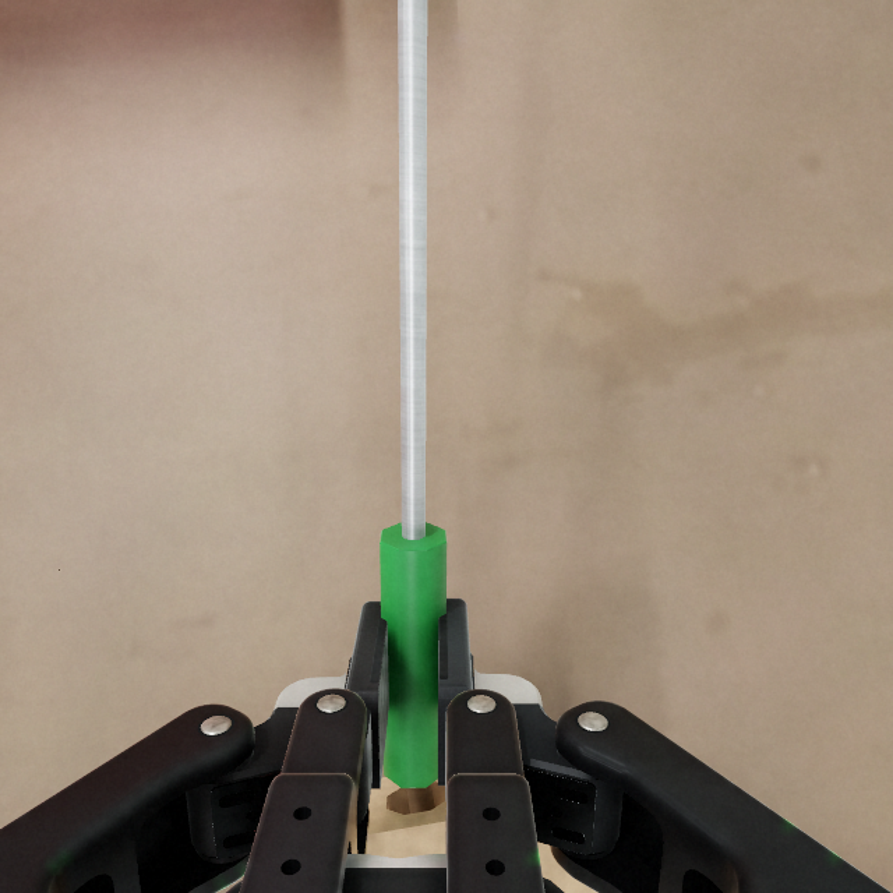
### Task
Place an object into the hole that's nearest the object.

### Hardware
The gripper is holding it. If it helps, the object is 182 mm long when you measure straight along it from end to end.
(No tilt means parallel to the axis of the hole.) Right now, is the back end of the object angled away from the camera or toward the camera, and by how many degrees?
Toward the camera, 18 degrees
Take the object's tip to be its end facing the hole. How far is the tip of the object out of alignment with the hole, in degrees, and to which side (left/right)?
7 degrees, left
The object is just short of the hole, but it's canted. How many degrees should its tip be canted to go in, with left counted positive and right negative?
-7°
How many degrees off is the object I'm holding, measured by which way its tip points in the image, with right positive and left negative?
-7°
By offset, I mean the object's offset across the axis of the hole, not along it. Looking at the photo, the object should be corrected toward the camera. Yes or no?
No
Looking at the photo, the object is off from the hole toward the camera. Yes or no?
Yes
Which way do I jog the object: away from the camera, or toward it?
away
